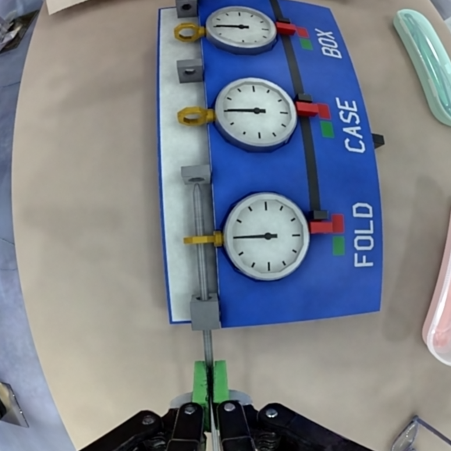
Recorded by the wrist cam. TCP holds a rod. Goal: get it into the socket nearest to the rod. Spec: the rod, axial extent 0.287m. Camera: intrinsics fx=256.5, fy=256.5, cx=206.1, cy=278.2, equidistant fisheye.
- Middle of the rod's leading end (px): [196, 183]
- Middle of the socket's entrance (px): [196, 179]
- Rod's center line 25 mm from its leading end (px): [199, 229]
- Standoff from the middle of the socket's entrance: 3 mm
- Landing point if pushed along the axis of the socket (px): [196, 178]

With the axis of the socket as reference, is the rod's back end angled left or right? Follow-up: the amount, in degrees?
1 deg right

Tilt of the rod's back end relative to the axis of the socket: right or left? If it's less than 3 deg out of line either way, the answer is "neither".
neither

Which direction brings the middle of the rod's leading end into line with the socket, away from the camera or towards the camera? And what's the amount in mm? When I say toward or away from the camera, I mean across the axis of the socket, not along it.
Hard to tell from this view: probably between 3 mm towards and 9 mm away. A closer look or another angle would help.

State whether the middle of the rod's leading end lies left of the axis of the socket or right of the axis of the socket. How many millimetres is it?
0 mm
